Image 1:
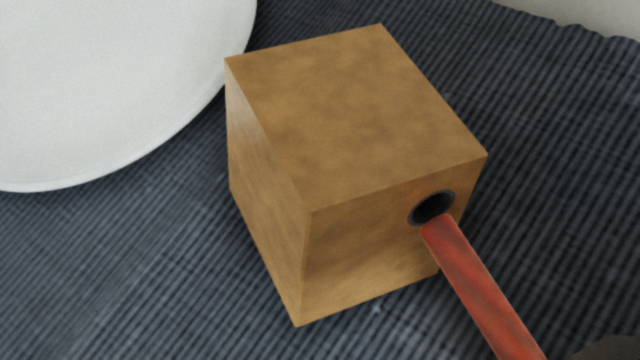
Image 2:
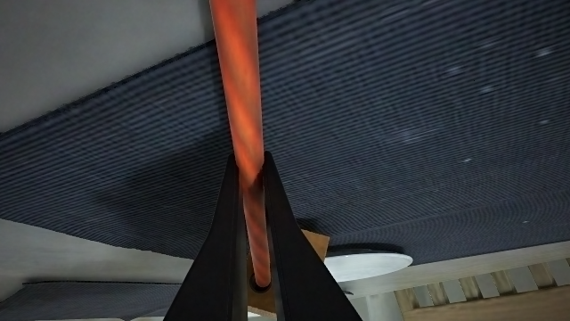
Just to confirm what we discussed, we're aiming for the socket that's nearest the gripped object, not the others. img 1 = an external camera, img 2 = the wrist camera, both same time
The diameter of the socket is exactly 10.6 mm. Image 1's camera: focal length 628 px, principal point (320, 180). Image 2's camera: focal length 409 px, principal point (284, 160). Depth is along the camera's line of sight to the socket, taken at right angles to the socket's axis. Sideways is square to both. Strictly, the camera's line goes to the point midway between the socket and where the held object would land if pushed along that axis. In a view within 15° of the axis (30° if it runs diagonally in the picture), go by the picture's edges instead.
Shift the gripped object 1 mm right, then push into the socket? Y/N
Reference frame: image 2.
No. That move goes the wrong way. Tilt the gripped object's rear end 7° down in the image, pivoting on its leading end. Shift the gripped object 1 mm left. Then slide it straight in.
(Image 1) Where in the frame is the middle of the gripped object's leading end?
(434, 223)
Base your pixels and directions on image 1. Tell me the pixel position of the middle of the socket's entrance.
(431, 208)
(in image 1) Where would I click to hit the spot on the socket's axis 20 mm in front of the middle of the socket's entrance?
(480, 278)
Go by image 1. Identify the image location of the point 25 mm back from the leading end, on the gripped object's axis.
(496, 320)
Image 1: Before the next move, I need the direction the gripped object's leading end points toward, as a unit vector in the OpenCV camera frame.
[-0.44, -0.78, 0.45]
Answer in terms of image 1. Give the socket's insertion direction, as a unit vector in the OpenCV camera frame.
[-0.42, -0.72, 0.56]
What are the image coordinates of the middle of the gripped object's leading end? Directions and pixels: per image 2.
(263, 279)
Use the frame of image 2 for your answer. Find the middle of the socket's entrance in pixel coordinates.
(260, 281)
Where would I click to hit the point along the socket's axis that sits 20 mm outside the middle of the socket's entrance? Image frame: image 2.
(259, 275)
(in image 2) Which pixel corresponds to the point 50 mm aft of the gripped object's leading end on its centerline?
(259, 248)
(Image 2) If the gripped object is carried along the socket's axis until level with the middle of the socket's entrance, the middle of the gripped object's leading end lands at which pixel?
(263, 280)
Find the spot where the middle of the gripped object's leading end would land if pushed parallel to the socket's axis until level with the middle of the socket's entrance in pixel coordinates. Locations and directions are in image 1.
(425, 212)
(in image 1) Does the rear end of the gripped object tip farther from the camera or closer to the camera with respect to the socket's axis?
Farther
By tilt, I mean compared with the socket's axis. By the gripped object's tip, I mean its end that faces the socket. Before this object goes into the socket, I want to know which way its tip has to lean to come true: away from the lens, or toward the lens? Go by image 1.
Away from the lens
